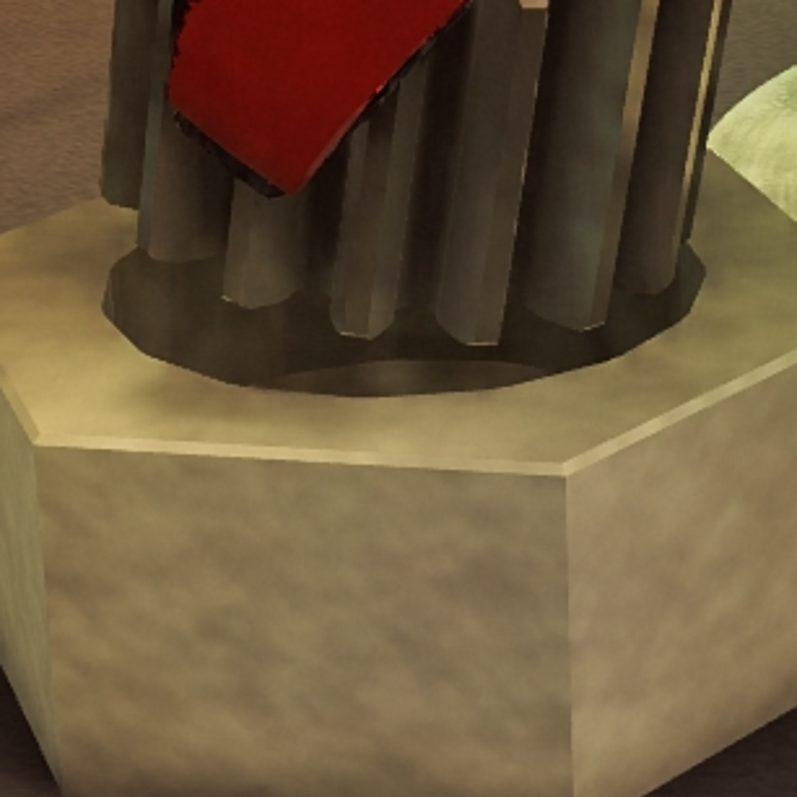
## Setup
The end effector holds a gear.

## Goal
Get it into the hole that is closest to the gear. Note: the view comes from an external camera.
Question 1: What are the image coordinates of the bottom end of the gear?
(395, 203)

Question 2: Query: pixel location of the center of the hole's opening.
(402, 279)

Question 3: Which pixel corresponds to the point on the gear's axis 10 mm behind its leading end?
(411, 76)

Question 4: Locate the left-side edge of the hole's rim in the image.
(100, 291)

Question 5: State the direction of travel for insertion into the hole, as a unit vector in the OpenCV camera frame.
[0.04, 0.90, 0.42]

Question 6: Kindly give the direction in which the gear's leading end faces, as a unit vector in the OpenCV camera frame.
[-0.12, 0.85, 0.52]

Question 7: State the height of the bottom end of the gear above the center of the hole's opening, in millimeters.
6 mm

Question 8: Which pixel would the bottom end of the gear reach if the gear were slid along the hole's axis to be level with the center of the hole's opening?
(398, 279)

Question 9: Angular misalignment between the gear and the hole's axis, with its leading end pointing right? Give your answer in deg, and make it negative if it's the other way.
-9

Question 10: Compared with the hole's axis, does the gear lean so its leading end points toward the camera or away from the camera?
away
